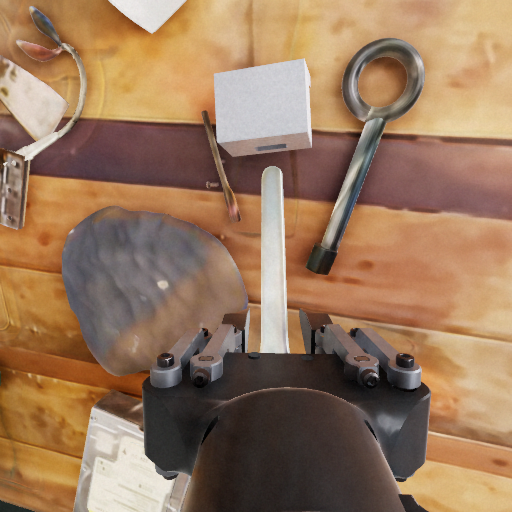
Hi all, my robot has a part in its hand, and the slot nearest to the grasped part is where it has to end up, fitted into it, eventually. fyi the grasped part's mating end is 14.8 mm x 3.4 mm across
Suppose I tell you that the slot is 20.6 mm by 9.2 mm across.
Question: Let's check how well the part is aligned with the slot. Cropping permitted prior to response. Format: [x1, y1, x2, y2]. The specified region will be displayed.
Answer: [200, 120, 360, 280]
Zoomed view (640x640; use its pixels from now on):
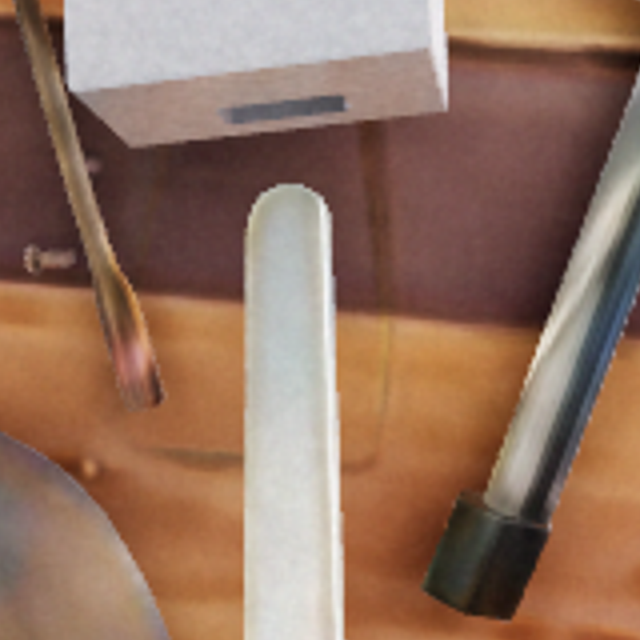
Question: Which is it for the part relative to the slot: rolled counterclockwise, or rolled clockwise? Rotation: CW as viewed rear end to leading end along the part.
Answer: Counterclockwise
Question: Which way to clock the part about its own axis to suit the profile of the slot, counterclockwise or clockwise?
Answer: Clockwise
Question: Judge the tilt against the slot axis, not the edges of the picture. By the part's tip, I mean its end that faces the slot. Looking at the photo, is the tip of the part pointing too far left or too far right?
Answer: It's pointing too far right.
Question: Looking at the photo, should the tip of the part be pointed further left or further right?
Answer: It should be pointed further left.
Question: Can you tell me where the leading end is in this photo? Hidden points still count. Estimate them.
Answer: (287, 186)
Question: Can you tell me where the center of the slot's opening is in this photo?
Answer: (283, 109)
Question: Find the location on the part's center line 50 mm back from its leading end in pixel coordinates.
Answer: (293, 498)
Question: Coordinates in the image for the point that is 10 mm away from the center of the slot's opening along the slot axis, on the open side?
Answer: (286, 172)
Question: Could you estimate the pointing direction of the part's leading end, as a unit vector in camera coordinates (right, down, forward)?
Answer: [-0.02, -1.00, 0.02]
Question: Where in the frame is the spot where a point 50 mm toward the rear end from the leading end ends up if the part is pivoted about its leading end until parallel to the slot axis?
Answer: (302, 497)
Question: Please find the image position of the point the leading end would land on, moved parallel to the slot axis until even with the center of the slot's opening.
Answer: (283, 110)
